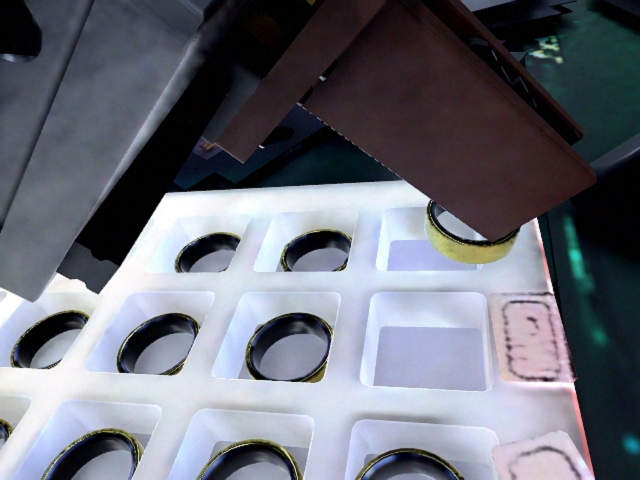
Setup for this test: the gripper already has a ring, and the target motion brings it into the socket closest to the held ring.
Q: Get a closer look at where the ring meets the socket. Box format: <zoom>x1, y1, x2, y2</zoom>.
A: <zoom>270, 30, 620, 380</zoom>
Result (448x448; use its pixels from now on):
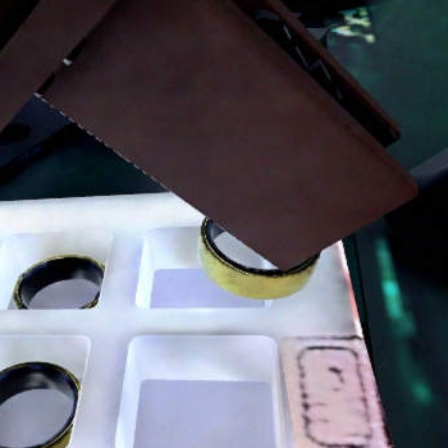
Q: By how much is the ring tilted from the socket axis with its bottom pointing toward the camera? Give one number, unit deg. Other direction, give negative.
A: -5
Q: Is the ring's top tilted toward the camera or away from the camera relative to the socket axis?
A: Toward
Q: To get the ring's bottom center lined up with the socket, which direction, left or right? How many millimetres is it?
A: 10.6 mm left
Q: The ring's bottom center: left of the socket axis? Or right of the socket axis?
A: Right
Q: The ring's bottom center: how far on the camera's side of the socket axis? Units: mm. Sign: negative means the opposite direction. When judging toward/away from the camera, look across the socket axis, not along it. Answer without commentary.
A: 4.7
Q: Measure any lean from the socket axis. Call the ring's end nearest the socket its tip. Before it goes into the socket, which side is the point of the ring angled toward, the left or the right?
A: It's angled toward the left.
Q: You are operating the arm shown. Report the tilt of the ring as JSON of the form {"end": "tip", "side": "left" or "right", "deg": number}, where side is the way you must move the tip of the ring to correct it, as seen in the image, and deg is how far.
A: {"end": "tip", "side": "right", "deg": 9}
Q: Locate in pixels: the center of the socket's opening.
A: (203, 264)
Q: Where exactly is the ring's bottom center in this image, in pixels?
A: (254, 259)
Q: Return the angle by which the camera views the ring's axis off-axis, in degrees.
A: 47
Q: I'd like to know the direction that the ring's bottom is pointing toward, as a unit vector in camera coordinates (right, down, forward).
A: [0.05, 0.70, 0.71]
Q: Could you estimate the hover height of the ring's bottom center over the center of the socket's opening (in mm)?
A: 4.8
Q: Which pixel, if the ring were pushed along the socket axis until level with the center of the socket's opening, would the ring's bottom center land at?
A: (254, 276)
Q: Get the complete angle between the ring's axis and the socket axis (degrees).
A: 10
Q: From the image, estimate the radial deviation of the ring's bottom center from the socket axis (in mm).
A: 11.5
